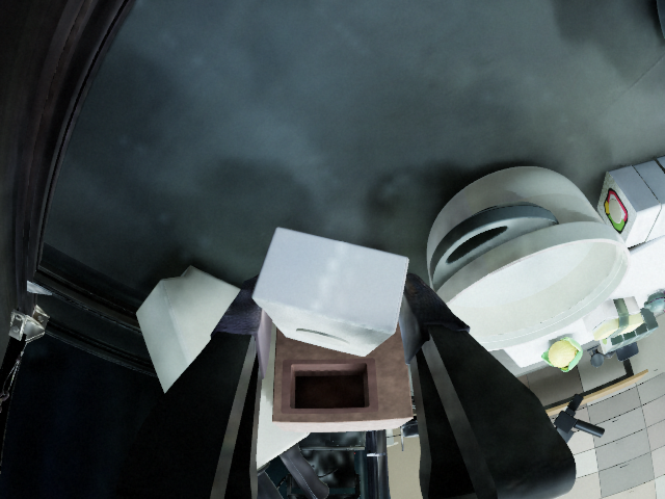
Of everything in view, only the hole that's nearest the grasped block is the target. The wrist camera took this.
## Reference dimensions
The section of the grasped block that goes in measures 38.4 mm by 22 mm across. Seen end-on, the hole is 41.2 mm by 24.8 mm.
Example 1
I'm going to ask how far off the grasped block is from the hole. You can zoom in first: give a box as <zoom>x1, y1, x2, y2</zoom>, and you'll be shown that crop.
<zoom>70, 100, 460, 490</zoom>
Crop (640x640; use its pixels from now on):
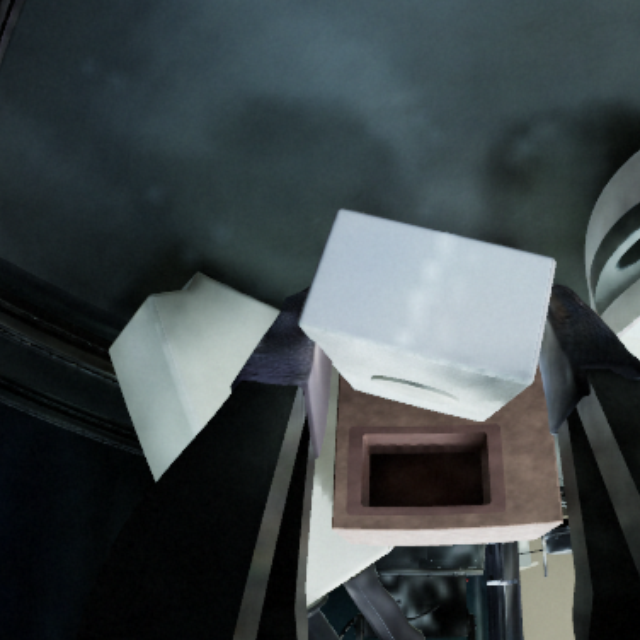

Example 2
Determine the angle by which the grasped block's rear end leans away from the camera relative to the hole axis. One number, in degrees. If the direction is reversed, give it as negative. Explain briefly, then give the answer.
Leading end at [427, 369]
50 mm back along its center line: [428, 325]
If it were straight, that would be at [426, 269]
The difference has a component of 52.1 px nearer to the camera
At about 4.21 px/mm, that's 52.1 / 4.21 = 12.4 mm
Its rear end leans asin(12.4 / 50) = 14° that way, so its leading end points further from the camera
=> -14

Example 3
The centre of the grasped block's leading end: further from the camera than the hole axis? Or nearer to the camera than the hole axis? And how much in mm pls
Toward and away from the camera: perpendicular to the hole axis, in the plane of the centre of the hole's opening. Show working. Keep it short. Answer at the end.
Leading end at [427, 369], hole at [425, 469]
Gap along the axis ≈ 31.8 mm
Pushed straight in, it lands at [427, 408]
Its miss has a component of 61.5 px further from the camera
Scale that way ≈ 2.85 px/mm
Offset = 61.5 / 2.85 = 21.6 mm
=> 21.6 mm further

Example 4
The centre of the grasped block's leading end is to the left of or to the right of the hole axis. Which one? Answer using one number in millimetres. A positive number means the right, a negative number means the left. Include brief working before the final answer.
Leading end at [427, 369], hole at [425, 469]
Gap along the axis ≈ 31.8 mm
Pushed straight in, it lands at [427, 408]
Its miss has a component of 3.5 px to the right
Scale that way ≈ 3.04 px/mm
Offset = 3.5 / 3.04 = 1.2 mm
=> +1.2

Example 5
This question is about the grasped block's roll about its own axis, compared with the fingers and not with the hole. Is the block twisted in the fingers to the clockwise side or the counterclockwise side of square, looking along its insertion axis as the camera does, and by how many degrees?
the clockwise side, 15 degrees

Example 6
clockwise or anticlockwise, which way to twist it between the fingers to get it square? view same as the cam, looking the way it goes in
anticlockwise

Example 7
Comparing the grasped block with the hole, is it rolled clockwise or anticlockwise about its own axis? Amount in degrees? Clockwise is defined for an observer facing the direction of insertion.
15 degrees clockwise

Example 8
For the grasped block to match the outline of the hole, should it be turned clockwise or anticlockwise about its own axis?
anticlockwise

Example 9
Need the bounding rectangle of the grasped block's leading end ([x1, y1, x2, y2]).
[352, 317, 500, 422]

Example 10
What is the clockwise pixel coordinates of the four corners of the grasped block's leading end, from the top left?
[373, 317], [500, 349], [484, 422], [352, 389]

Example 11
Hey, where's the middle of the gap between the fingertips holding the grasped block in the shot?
[432, 289]

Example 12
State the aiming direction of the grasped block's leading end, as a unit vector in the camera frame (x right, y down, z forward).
[-0.01, 0.39, 0.92]

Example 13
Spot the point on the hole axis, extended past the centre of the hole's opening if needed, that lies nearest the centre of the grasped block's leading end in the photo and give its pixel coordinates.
[424, 442]
